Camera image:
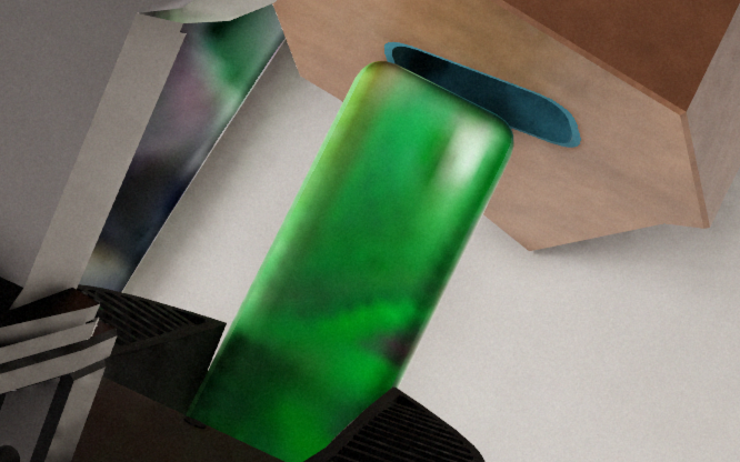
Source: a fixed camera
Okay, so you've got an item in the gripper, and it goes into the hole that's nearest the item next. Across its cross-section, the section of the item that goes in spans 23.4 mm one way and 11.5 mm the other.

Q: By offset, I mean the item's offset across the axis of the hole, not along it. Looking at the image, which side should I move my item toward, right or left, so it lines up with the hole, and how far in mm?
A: Right, 4.4 mm
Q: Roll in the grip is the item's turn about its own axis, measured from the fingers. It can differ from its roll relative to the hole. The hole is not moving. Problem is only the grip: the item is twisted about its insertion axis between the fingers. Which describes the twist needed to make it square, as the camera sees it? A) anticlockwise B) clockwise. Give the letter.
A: A
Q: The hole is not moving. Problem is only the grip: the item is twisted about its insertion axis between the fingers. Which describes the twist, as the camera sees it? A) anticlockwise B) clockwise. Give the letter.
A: B
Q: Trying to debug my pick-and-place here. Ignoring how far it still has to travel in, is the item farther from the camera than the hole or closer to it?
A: Farther
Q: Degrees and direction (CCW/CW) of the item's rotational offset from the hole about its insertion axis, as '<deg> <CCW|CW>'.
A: 17 CW
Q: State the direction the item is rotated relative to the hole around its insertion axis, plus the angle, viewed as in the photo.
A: clockwise, 17°
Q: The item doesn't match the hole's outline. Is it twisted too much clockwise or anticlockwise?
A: clockwise
